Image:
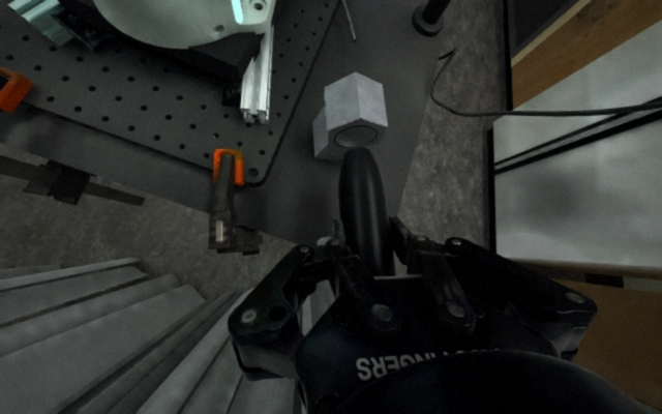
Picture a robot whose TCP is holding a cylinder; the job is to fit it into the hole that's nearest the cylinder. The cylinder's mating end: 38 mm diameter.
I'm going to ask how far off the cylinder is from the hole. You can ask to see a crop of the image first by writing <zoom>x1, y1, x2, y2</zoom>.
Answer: <zoom>210, 70, 490, 350</zoom>
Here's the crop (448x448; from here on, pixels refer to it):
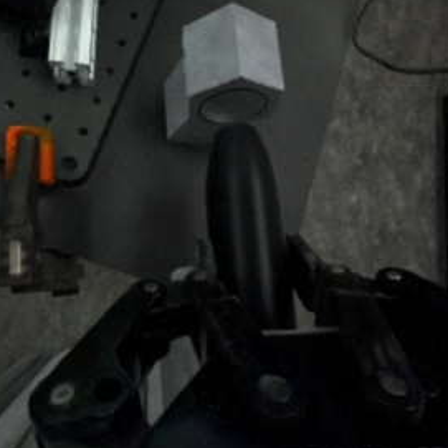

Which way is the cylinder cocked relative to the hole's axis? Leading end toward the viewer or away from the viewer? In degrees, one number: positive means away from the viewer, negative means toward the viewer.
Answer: +6

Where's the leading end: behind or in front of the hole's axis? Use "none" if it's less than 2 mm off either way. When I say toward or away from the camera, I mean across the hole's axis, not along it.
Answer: In front

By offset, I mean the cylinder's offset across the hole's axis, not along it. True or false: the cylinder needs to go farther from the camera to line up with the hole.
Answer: True

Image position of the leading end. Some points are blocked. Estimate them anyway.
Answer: (235, 133)

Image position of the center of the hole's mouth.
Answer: (232, 108)

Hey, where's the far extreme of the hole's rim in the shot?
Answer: (234, 122)

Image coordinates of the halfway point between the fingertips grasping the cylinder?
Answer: (245, 252)

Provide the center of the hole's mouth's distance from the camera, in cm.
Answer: 21.6 cm

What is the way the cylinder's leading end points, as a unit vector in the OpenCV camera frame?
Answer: [-0.06, -0.96, 0.27]

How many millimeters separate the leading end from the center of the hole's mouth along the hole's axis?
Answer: 23.4 mm

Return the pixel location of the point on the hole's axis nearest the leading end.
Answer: (236, 143)

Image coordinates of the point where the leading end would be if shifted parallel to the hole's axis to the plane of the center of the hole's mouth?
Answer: (231, 95)
